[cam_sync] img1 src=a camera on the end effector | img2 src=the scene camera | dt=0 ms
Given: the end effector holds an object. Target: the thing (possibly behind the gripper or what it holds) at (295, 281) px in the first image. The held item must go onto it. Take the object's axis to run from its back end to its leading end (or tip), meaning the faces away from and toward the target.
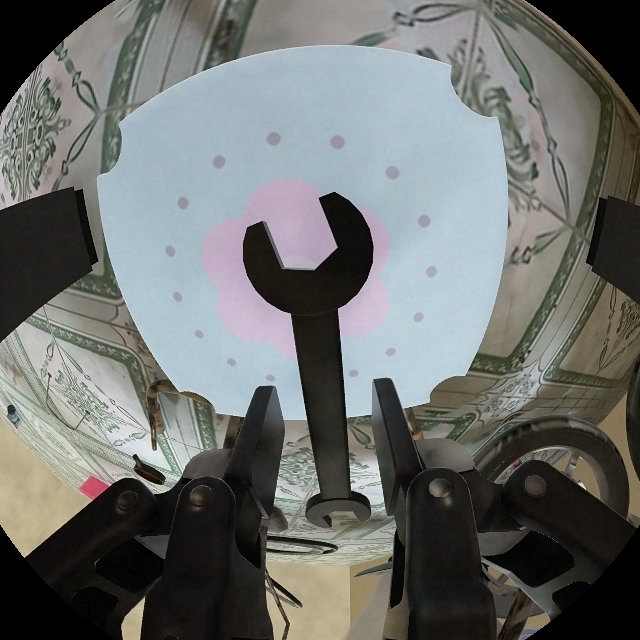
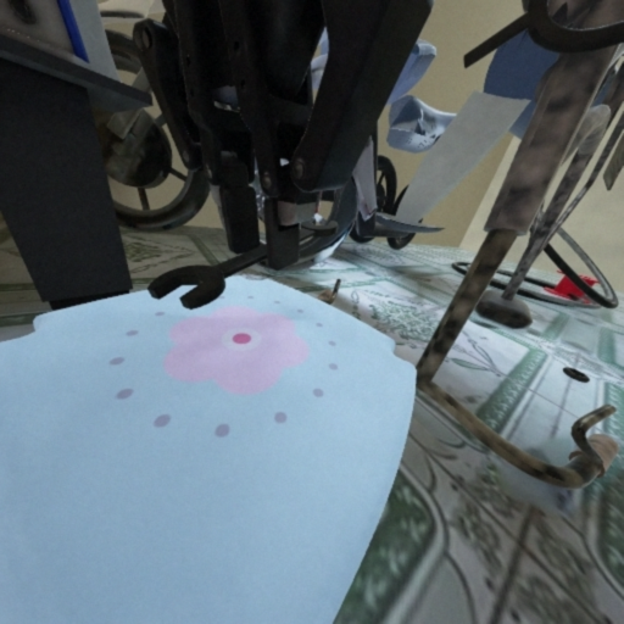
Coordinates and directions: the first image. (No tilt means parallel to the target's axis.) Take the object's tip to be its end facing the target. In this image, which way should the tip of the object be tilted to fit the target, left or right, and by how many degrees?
Left, 2 degrees
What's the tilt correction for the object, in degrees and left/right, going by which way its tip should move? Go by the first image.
2° left
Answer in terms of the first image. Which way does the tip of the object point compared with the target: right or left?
Right
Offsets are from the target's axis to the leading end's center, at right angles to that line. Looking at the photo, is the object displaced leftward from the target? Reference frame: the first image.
No
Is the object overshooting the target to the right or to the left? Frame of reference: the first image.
right
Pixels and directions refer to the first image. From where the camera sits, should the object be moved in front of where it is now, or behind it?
in front
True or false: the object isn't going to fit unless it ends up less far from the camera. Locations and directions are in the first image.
True
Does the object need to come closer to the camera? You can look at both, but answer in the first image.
Yes.
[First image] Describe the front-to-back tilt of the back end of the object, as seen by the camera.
Leaning toward the camera
